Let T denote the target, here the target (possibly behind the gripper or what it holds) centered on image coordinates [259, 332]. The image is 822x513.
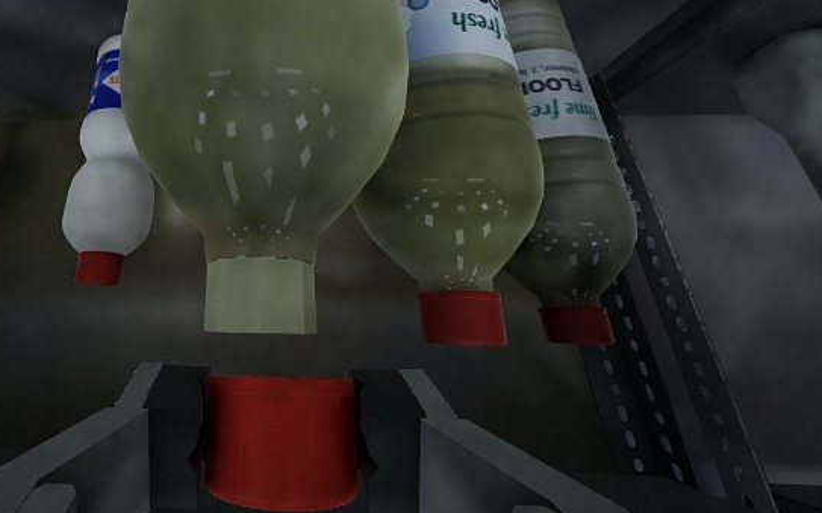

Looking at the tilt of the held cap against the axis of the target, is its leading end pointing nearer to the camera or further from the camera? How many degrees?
Further, 6 degrees

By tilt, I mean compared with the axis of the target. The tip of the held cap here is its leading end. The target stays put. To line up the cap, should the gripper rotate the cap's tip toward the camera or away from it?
Rotate the tip 6° toward the camera.

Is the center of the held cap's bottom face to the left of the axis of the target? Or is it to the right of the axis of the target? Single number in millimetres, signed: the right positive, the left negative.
4.2

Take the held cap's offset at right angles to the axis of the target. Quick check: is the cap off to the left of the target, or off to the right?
It's off to the right.
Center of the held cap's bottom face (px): (278, 377)
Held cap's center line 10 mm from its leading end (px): (279, 433)
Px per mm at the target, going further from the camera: 0.1
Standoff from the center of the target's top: 8.6 mm
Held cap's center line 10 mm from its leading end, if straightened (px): (279, 432)
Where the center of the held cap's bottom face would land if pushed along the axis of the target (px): (278, 333)
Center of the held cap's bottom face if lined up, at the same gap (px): (259, 375)
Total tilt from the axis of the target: 6 degrees
